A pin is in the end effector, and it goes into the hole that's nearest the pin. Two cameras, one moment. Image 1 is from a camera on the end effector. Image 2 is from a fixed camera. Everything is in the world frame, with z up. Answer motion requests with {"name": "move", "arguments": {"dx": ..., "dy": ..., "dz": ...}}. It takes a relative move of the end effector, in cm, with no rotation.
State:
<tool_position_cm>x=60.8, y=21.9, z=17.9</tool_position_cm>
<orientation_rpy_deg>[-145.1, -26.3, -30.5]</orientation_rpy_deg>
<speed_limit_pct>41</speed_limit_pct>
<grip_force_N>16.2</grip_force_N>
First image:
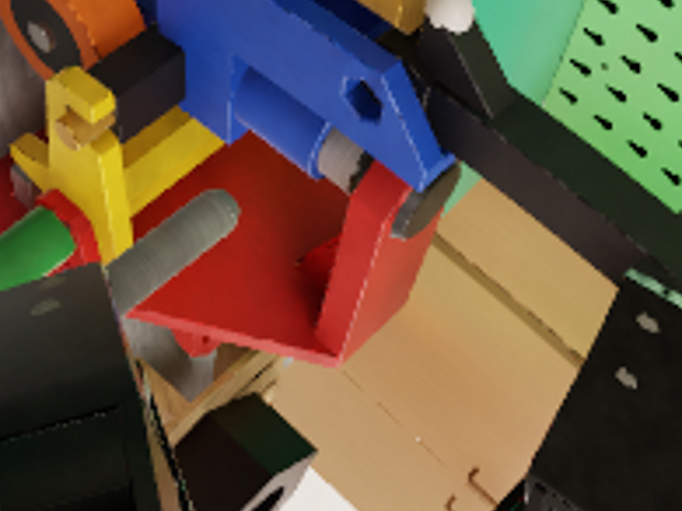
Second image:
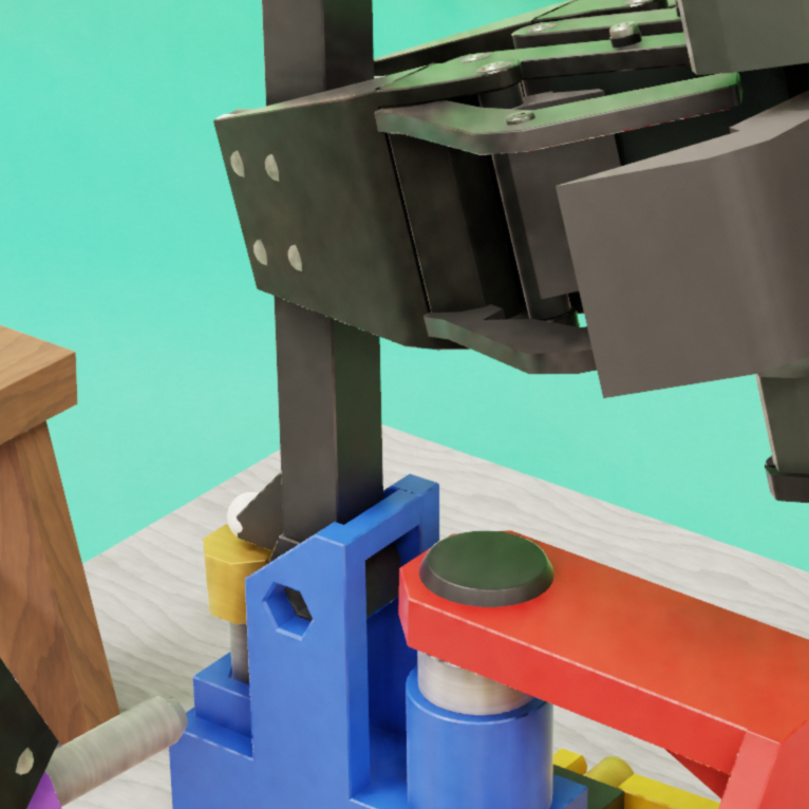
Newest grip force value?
16.2 N

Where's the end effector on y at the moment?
21.9 cm
